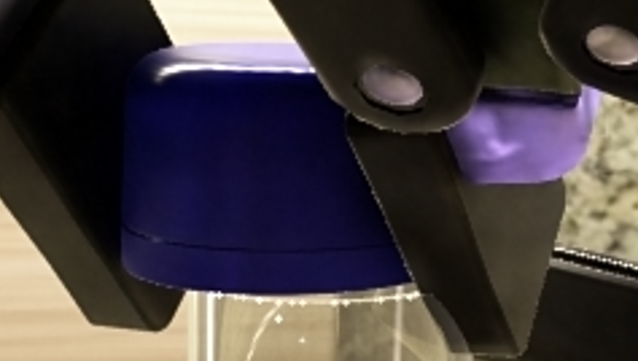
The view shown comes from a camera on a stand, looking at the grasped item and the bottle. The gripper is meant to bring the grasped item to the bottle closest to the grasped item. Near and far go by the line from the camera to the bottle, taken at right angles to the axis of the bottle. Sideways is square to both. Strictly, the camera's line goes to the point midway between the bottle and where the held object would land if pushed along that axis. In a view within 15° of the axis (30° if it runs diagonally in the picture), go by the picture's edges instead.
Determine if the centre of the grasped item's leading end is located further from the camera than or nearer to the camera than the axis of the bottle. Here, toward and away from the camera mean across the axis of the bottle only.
Further

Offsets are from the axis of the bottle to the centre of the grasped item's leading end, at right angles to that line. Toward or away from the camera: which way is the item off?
Away from the camera

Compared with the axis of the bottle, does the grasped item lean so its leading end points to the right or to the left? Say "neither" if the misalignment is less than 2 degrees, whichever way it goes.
neither

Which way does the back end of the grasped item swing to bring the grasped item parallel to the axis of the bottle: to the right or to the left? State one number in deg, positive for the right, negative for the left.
0

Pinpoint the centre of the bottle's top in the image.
[335, 273]

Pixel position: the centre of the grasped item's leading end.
[300, 259]

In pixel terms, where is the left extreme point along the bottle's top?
[185, 276]

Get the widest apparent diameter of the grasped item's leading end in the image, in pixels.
343

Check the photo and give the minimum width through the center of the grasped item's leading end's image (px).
69

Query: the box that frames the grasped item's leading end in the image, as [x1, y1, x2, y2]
[121, 227, 464, 296]

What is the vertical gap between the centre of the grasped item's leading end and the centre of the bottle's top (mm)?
1.0

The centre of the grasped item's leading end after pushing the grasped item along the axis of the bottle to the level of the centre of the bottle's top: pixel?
[300, 269]

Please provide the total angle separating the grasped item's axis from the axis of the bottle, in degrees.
1
